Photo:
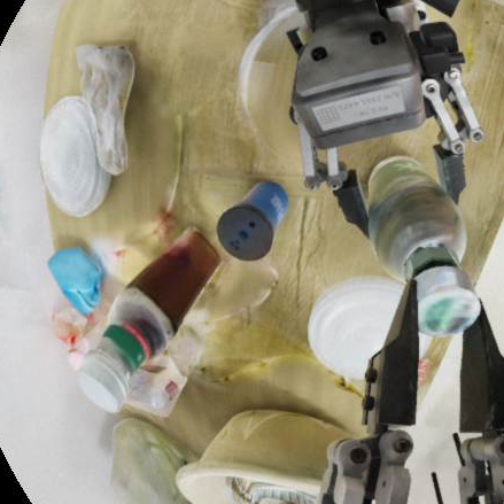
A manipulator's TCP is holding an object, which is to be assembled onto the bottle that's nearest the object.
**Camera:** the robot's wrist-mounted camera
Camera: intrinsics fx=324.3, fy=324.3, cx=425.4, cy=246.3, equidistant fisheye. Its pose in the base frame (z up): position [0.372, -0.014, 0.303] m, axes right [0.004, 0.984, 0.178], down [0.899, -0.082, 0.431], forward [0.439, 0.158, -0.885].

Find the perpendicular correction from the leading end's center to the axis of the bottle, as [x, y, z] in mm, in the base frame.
[-3.0, -0.8, 0.0]

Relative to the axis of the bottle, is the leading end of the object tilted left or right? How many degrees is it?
right, 7°

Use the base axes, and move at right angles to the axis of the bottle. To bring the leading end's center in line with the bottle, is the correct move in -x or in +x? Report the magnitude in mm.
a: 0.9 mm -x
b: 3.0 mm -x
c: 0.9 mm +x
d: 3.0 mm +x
b

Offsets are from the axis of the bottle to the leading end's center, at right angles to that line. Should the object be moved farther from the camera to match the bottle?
No

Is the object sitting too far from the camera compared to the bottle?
Yes

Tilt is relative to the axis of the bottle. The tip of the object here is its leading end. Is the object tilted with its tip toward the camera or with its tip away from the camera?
It's tilted 9° with its tip toward the camera.

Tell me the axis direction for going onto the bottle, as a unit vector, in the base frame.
[0.00, 0.00, -1.00]

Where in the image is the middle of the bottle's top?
[437, 281]

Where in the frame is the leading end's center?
[440, 291]

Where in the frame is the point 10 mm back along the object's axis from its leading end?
[444, 308]

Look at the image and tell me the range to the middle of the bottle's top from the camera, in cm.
14.5 cm

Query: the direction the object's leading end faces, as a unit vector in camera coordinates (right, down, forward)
[-0.11, -0.59, 0.80]

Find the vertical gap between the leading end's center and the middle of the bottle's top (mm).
3.9 mm

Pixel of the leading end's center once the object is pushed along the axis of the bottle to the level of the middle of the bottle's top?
[438, 286]

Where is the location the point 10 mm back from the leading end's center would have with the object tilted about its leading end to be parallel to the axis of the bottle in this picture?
[445, 304]
